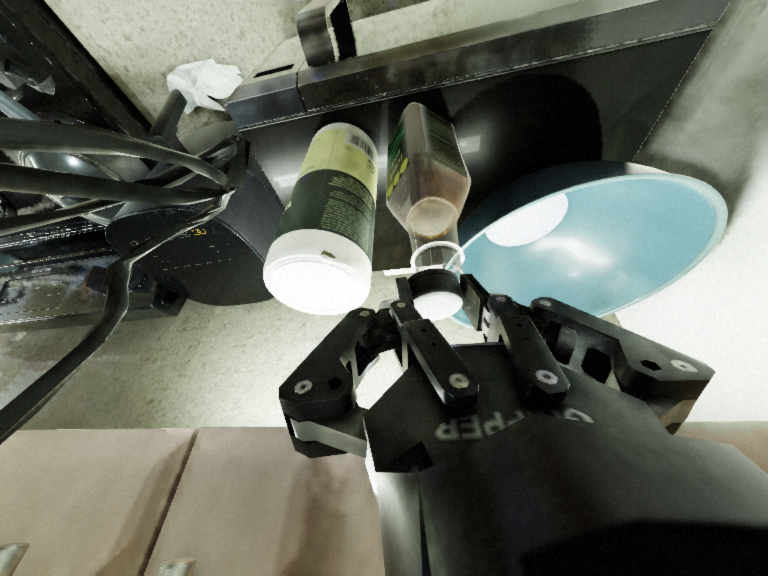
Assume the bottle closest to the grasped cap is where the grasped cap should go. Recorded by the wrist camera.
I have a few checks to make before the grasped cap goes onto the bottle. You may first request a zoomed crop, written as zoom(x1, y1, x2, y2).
zoom(360, 220, 460, 320)
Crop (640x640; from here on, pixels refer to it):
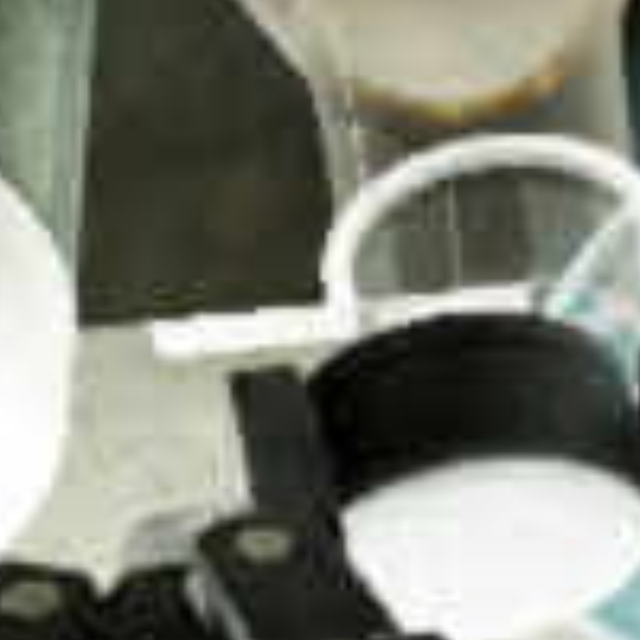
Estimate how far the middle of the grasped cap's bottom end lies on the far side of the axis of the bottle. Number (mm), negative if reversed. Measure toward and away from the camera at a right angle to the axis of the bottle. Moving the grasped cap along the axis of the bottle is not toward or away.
1
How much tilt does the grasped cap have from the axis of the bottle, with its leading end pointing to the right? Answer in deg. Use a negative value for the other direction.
-4
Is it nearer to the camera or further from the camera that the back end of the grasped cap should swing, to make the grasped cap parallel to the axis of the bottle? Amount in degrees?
1° further
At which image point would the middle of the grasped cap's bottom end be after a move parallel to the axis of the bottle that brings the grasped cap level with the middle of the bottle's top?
(447, 386)
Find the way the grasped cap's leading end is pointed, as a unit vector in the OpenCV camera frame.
[-0.05, -0.79, 0.61]
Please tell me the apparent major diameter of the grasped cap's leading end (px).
357
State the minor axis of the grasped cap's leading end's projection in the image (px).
208
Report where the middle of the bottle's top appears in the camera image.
(508, 375)
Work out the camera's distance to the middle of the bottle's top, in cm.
18.2 cm
